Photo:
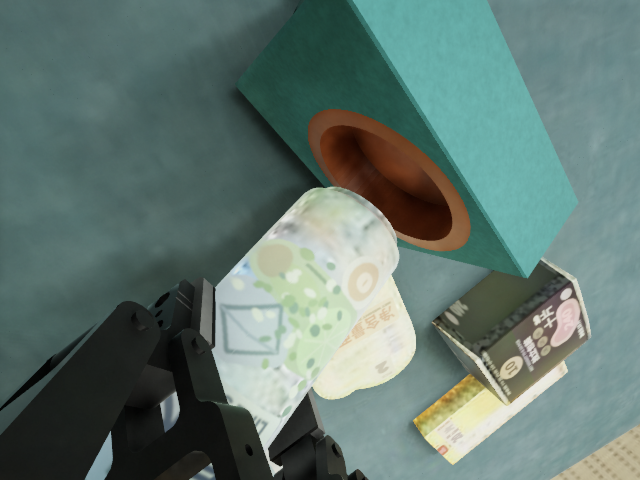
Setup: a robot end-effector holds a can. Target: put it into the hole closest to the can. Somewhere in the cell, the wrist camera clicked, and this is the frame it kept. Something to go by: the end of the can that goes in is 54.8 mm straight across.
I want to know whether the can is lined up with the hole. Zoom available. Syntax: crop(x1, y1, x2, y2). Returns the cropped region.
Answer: crop(90, 90, 480, 480)
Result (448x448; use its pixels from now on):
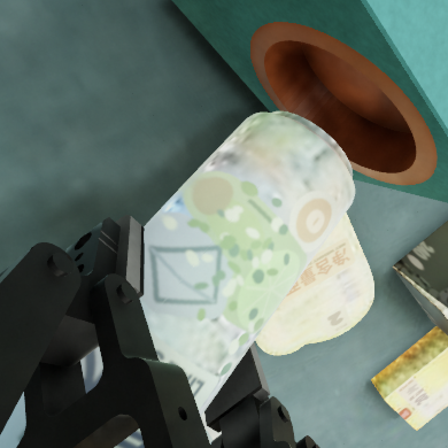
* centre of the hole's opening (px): [334, 113]
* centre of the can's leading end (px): [307, 150]
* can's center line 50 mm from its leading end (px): [230, 244]
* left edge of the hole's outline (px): [264, 56]
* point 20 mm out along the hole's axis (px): [297, 157]
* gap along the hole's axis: 5.4 mm
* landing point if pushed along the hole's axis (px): [315, 141]
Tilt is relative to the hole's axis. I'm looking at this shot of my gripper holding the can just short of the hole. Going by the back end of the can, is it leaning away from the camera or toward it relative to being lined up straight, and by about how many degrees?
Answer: Toward the camera, 9°
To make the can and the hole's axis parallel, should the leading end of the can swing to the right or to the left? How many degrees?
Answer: 0°
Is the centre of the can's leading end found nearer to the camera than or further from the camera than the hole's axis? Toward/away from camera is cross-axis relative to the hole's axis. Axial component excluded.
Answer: further
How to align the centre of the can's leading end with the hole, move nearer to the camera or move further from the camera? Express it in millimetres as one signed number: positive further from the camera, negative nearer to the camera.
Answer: -33.1
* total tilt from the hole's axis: 9°
